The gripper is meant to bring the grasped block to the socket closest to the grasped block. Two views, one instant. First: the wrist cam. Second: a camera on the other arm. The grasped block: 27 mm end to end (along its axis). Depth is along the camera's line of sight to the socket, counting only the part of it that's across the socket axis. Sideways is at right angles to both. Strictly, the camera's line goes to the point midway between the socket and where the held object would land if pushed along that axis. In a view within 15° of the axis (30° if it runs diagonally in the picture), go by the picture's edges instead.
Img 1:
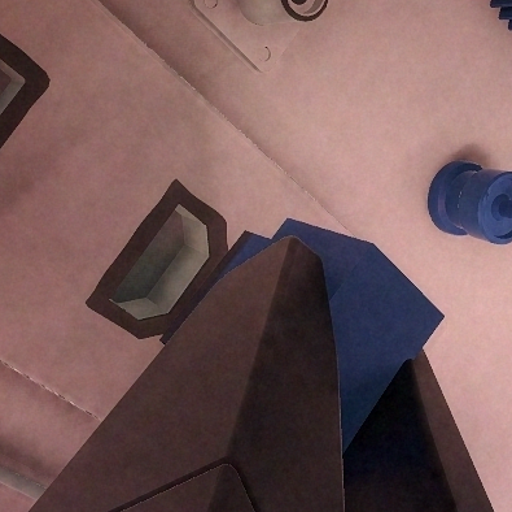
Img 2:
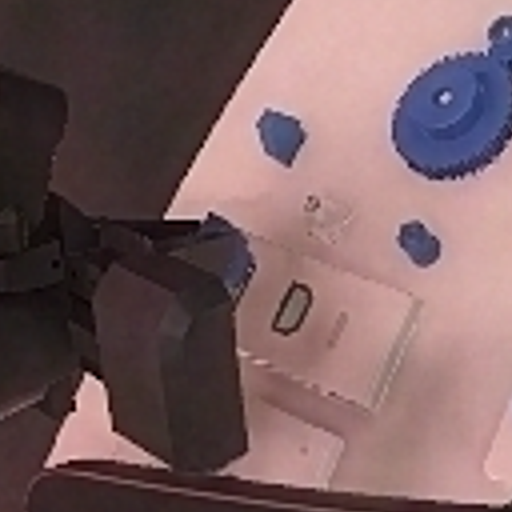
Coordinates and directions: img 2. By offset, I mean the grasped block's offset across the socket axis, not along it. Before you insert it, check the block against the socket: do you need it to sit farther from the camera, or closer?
Closer
